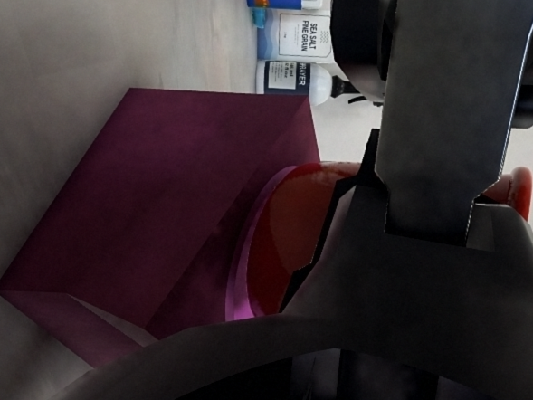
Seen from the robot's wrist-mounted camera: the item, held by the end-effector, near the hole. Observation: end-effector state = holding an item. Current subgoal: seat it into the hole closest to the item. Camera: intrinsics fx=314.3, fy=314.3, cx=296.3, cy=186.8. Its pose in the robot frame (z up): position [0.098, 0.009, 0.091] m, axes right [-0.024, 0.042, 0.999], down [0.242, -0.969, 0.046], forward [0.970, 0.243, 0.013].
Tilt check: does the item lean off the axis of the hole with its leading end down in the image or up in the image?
Up
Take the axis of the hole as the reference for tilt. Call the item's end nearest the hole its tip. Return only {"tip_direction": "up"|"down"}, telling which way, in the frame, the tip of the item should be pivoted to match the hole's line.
{"tip_direction": "down"}
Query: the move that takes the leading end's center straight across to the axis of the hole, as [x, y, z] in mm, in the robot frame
[7.2, -8.3, 1.2]
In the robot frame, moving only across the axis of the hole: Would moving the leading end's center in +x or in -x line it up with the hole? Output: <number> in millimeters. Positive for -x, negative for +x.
-7.2
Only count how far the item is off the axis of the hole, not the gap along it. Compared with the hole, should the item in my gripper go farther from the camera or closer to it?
It should go farther from the camera.
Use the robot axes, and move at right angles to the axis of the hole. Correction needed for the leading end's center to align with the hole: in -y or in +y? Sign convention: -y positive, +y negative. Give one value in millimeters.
8.3
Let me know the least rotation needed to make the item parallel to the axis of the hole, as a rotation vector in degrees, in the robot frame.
[-2, 7, 1]
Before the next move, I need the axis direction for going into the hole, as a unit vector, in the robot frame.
[0.38, 0.20, -0.90]
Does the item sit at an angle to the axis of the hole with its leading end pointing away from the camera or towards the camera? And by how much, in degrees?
Away, 8°
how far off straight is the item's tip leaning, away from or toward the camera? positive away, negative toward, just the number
+8°
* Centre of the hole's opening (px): (283, 258)
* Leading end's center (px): (298, 245)
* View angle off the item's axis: 61°
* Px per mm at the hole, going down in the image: 2.0
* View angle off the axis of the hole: 67°
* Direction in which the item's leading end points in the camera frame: [-0.84, -0.14, 0.52]
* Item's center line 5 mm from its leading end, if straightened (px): (308, 247)
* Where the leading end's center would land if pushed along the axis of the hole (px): (281, 240)
